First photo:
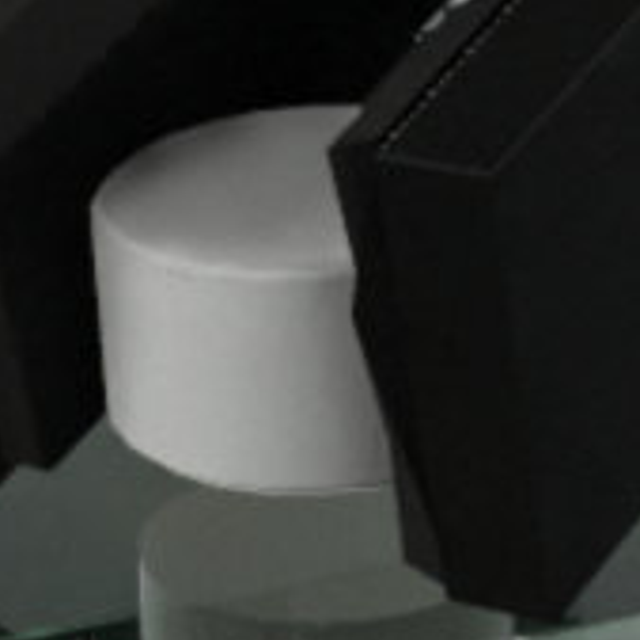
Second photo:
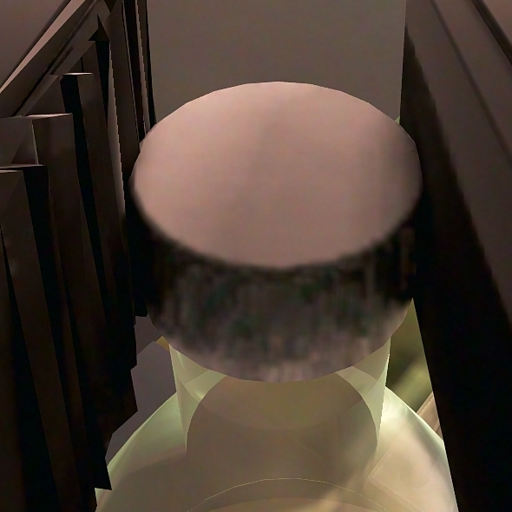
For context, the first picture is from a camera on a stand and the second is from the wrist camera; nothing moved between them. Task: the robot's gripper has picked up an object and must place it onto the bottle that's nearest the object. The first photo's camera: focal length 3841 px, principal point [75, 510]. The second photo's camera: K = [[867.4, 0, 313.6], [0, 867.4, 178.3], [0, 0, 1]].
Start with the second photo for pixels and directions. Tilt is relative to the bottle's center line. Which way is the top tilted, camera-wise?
Away from the camera.
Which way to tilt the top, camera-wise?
Toward the camera.
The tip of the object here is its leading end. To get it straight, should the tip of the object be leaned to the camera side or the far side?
Lean it 2° to the far side.
